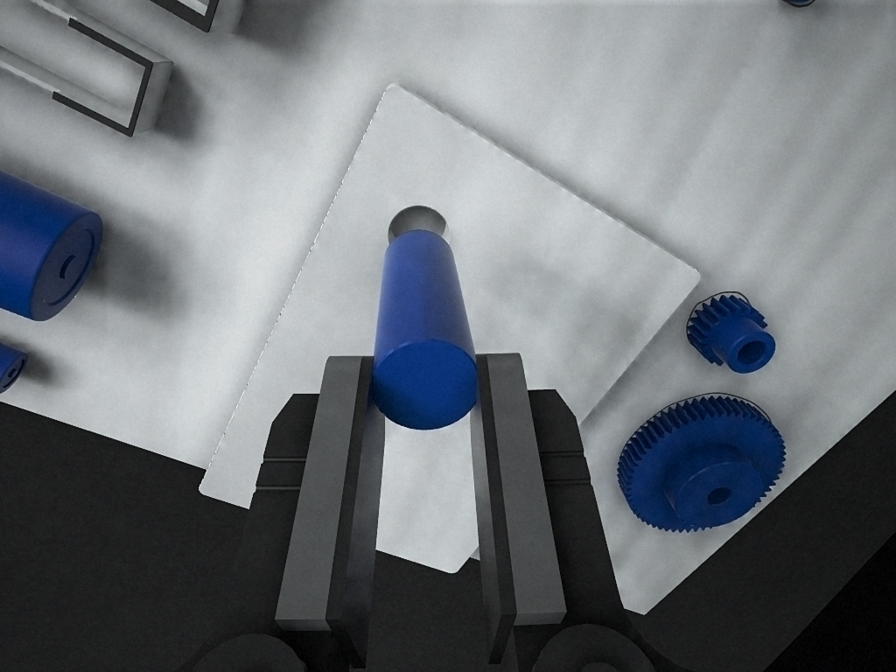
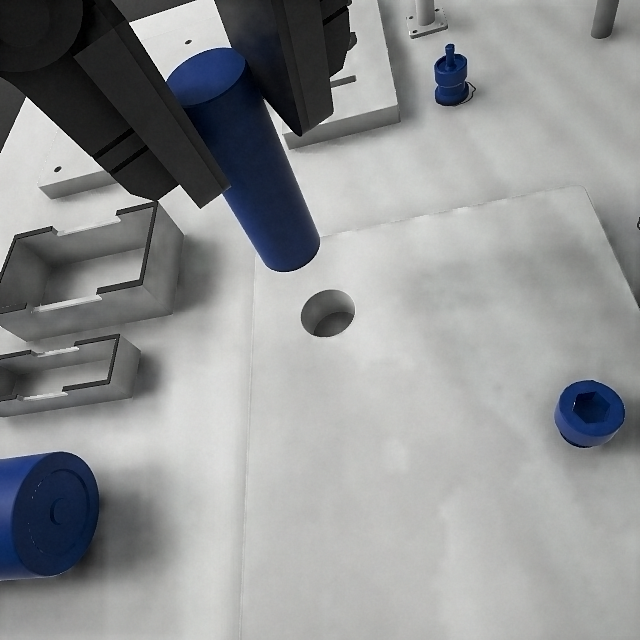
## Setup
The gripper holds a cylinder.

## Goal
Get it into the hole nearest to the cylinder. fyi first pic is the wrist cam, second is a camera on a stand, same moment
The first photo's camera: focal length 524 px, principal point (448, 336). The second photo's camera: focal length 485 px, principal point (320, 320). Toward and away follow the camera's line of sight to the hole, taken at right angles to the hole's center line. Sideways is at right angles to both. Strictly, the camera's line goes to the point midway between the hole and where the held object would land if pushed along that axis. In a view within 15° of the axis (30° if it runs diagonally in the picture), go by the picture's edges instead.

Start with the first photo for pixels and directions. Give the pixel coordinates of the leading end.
(419, 263)
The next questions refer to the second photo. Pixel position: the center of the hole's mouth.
(327, 312)
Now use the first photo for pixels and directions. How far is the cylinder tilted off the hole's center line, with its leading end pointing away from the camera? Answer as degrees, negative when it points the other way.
-1
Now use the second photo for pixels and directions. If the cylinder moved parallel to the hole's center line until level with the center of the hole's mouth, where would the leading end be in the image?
(320, 306)
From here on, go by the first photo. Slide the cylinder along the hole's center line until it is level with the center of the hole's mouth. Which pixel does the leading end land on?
(416, 224)
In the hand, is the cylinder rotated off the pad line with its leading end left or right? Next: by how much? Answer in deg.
left, 3°
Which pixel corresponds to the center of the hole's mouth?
(419, 236)
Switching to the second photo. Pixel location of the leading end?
(290, 247)
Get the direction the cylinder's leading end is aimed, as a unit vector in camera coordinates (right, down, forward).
[0.26, 0.49, 0.83]
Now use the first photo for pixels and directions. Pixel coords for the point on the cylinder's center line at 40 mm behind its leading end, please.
(424, 355)
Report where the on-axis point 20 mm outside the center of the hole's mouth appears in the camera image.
(420, 261)
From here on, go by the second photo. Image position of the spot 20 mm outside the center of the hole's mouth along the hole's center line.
(309, 275)
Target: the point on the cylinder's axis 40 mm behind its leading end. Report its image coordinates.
(225, 118)
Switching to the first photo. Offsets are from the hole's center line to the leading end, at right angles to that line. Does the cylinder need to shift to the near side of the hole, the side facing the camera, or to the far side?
far
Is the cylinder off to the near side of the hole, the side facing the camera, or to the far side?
near
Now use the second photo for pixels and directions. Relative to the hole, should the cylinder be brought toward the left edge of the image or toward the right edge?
It should be brought toward the right edge.
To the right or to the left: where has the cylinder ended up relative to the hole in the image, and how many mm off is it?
To the left, 1 mm
